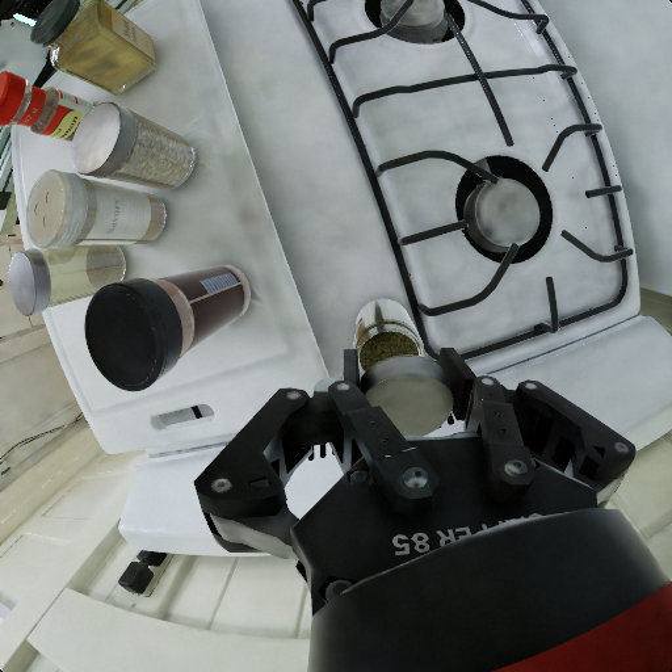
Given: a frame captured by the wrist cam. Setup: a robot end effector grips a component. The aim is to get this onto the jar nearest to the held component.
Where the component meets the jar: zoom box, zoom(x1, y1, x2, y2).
zoom(290, 300, 450, 460)
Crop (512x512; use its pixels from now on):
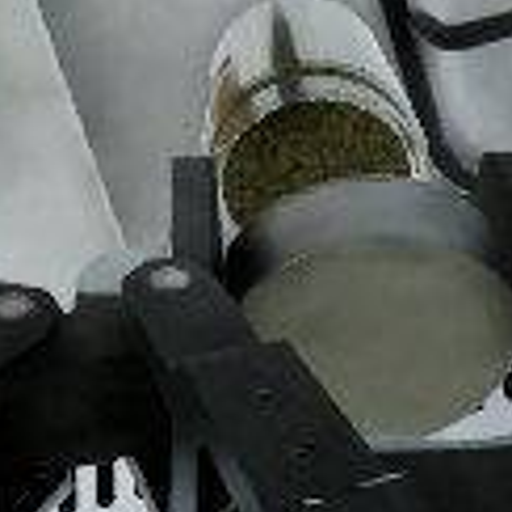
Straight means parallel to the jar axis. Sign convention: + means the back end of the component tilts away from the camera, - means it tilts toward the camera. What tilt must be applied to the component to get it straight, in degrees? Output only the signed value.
-17
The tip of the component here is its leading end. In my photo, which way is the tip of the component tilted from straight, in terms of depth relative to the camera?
Toward the camera
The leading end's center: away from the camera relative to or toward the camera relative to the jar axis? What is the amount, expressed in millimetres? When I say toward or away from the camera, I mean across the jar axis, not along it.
away, 3.9 mm
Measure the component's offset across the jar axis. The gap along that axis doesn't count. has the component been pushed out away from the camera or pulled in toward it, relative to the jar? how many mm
pushed out away from the camera, 3.9 mm
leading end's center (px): [359, 293]
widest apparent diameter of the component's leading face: 296 px
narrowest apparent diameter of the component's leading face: 215 px
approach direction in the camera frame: [0.10, -0.28, 0.95]
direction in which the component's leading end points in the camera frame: [0.03, -0.55, 0.84]
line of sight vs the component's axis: 44°
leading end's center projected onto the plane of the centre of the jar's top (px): [343, 213]
